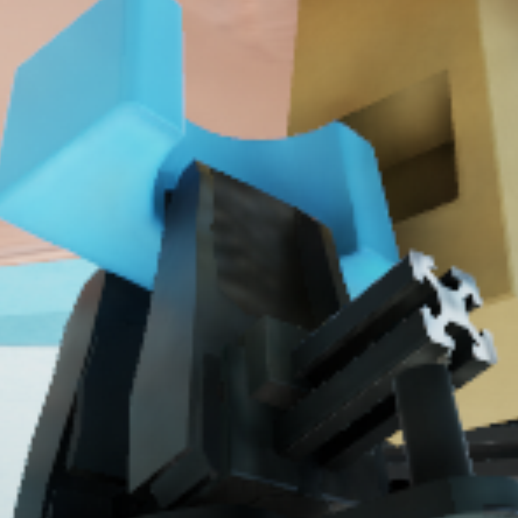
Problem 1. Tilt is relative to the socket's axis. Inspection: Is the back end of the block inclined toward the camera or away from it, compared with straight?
The back end is inclined 3° toward the camera.
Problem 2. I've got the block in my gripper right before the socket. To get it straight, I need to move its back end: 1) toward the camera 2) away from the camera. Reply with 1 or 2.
2
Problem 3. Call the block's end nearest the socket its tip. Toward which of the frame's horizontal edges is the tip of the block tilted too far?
Toward the top edge
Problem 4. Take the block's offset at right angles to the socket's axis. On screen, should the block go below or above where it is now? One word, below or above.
above
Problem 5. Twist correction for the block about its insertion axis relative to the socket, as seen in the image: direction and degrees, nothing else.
clockwise 10°
